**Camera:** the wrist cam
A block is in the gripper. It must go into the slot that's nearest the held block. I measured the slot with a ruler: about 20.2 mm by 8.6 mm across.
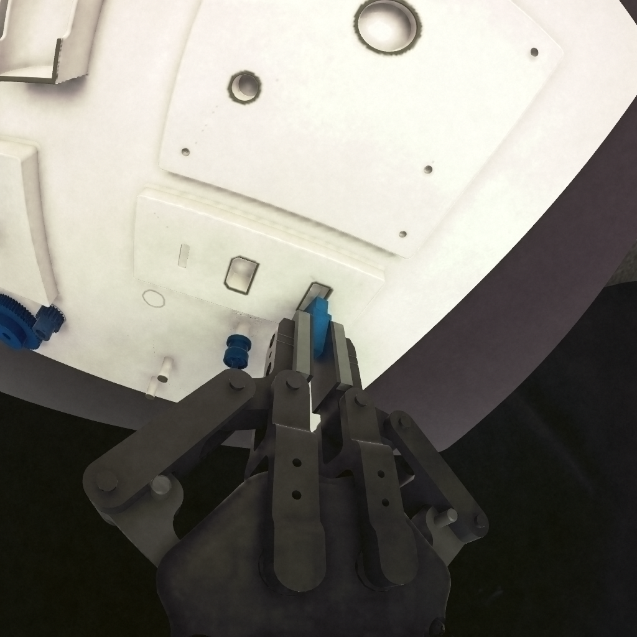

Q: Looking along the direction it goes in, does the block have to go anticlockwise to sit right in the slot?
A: Yes
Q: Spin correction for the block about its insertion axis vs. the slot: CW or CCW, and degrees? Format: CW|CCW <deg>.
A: CCW 7.0
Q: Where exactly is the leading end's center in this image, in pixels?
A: [313, 308]
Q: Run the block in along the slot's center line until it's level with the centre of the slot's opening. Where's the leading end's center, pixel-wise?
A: [313, 303]
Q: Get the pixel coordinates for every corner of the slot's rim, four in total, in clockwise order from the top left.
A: [313, 283], [330, 289], [313, 315], [297, 310]
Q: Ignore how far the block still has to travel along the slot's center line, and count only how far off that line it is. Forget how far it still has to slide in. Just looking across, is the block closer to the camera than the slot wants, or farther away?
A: farther away
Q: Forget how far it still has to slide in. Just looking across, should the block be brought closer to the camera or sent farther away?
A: closer
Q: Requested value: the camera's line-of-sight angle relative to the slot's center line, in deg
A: 45.2°
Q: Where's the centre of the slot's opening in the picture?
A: [313, 300]
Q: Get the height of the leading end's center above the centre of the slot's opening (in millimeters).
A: 3.5 mm
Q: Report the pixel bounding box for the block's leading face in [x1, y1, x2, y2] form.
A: [298, 295, 328, 320]
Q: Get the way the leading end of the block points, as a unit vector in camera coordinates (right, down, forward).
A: [0.07, -0.77, 0.63]
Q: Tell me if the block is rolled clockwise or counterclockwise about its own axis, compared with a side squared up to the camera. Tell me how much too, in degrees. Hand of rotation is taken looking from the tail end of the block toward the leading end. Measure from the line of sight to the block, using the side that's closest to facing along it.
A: Clockwise, 25.9°
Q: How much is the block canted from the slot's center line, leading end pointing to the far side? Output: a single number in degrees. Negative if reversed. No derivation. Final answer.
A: -2.6
